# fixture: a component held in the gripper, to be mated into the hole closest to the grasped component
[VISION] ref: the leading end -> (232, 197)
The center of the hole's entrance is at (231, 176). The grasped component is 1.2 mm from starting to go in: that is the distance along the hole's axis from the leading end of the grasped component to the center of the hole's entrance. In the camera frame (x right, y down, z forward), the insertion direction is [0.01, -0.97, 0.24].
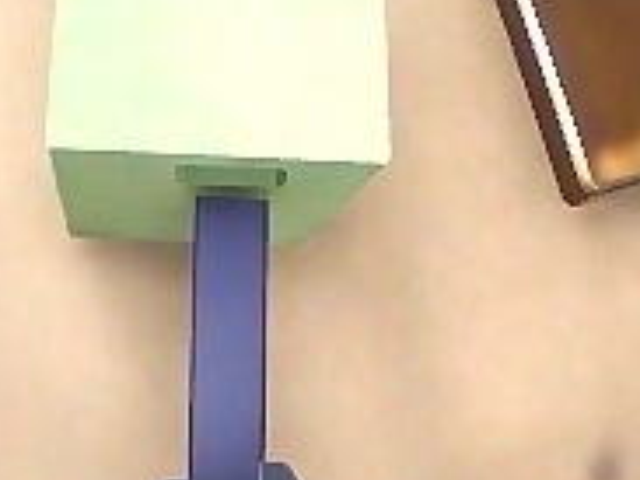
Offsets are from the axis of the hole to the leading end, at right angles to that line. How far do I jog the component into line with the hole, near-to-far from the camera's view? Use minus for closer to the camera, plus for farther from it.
-5.4 mm
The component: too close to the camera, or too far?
Too far
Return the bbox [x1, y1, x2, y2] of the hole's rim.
[174, 164, 286, 187]
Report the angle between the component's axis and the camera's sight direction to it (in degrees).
76°
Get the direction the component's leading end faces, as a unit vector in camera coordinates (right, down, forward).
[0.02, -0.97, 0.25]
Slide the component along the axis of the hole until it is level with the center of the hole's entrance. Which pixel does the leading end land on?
(232, 187)
